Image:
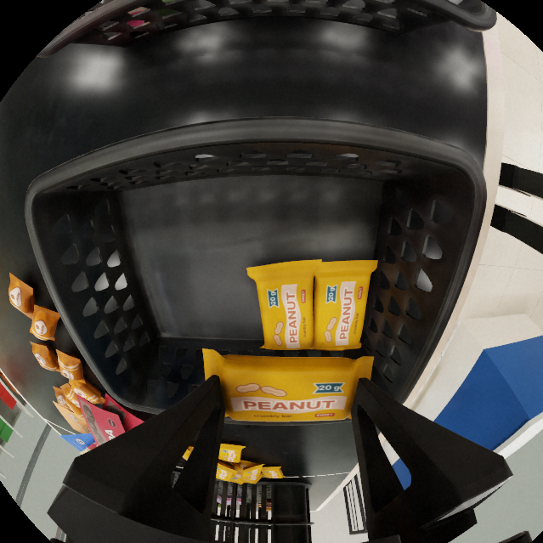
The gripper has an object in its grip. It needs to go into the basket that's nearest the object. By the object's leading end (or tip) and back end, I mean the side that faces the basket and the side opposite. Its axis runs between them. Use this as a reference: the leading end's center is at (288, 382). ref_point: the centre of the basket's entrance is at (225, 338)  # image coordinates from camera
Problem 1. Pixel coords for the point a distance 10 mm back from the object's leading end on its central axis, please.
(288, 398)

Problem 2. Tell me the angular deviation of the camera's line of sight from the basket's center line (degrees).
45°

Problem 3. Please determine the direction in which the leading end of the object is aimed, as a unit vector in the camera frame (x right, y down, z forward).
[-0.01, -0.37, 0.93]

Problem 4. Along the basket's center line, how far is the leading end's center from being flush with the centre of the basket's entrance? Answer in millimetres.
3.2 mm

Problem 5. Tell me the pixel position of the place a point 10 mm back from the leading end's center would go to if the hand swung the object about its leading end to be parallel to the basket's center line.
(289, 400)

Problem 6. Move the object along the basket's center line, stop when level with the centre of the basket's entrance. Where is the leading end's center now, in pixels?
(288, 377)

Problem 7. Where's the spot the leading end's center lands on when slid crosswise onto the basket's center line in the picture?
(223, 343)

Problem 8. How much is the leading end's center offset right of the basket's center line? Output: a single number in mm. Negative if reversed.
28.8

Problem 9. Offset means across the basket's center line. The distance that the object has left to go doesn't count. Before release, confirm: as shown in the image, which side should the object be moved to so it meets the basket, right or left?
Left

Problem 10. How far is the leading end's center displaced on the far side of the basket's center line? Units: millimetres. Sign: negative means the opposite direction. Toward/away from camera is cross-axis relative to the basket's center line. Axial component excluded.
21.0

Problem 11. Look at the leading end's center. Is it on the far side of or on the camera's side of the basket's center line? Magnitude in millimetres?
far side, 21.0 mm

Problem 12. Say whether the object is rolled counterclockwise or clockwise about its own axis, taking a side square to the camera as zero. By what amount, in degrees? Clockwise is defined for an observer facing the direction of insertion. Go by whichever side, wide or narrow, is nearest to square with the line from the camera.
clockwise, 2°

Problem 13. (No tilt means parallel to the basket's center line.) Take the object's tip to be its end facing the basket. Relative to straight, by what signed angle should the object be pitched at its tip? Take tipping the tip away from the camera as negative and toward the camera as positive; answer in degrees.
+10°

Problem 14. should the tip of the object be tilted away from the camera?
no

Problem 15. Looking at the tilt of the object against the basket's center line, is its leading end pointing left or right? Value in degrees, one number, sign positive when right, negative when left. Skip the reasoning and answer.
2
